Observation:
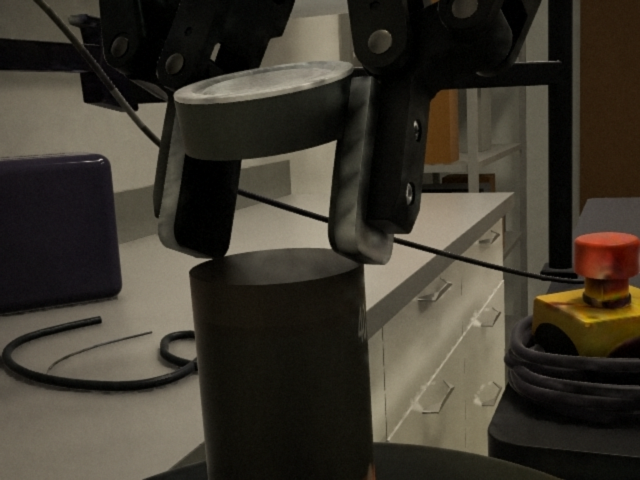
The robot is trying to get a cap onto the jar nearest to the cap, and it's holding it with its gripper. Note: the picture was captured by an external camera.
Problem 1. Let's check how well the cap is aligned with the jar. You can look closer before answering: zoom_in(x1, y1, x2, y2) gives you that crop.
zoom_in(130, 0, 460, 330)
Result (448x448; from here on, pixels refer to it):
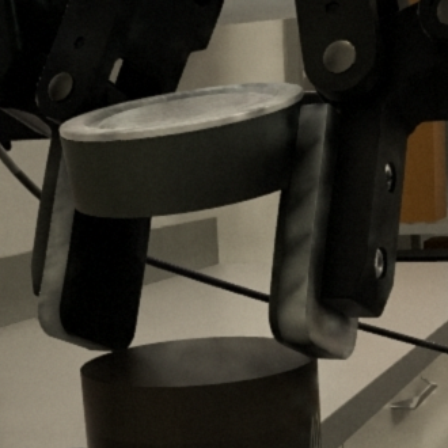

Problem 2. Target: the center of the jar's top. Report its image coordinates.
x=199, y=357

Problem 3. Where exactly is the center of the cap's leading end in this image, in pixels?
x=194, y=183

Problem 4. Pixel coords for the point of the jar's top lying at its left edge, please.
x=79, y=365

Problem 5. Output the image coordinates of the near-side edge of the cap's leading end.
x=199, y=210

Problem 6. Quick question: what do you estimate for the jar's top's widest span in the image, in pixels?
238 px

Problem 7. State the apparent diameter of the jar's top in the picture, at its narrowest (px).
46 px

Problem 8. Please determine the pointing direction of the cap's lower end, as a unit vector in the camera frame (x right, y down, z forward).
[0.15, 0.93, 0.34]

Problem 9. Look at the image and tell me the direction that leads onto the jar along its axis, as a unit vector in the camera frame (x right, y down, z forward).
[0.05, 0.98, 0.17]

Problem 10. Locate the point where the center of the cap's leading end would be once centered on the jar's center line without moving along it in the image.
x=188, y=184

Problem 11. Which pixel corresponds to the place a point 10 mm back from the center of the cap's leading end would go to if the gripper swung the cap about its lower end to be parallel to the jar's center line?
x=190, y=123

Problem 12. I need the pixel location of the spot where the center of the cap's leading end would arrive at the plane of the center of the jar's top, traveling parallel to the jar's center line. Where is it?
x=204, y=354

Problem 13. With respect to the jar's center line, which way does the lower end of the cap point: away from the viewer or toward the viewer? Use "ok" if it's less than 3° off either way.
Away

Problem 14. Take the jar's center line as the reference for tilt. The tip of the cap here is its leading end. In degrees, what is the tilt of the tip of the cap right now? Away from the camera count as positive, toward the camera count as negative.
+10°

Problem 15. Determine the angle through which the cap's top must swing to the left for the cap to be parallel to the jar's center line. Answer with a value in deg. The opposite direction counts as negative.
-6

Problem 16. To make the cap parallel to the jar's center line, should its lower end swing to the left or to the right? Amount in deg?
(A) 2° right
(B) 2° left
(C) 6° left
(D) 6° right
C

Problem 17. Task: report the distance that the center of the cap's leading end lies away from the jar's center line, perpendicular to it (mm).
3 mm
